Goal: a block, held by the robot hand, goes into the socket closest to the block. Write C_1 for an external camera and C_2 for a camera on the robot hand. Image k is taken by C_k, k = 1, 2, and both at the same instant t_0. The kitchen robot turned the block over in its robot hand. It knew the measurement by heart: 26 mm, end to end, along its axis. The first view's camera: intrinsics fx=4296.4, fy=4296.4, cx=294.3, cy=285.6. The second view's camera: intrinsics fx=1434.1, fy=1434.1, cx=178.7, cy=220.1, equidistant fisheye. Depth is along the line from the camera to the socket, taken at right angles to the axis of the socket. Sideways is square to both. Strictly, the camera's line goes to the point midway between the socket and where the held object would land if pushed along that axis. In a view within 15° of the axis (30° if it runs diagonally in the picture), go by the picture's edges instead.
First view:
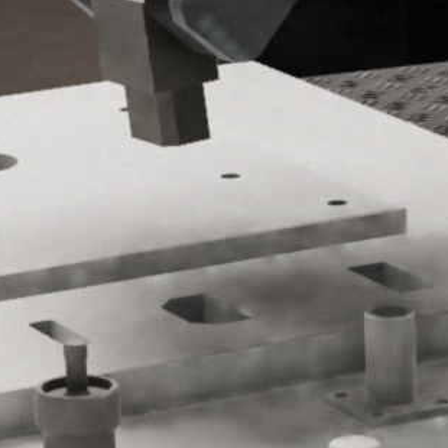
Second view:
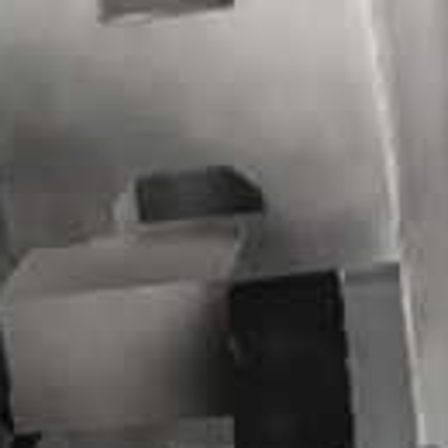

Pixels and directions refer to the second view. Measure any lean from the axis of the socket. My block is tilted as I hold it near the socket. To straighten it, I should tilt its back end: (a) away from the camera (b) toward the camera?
a
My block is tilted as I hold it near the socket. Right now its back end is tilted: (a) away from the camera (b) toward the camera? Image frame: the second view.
b
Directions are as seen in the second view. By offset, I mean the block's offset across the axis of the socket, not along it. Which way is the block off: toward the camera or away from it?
Toward the camera, 4.7 mm.
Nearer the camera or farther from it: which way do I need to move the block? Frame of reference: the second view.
Farther from it.
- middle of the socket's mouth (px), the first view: (202, 309)
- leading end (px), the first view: (168, 137)
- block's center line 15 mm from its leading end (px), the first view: (156, 51)
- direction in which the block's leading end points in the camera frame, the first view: [0.13, 0.96, 0.25]
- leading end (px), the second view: (157, 270)
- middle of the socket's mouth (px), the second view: (189, 210)
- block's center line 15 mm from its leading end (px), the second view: (137, 317)
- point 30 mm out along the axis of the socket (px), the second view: (144, 306)
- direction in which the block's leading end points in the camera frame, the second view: [0.11, -0.26, 0.96]
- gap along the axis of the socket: 30.9 mm
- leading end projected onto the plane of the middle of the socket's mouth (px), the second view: (201, 176)
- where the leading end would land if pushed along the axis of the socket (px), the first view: (174, 310)
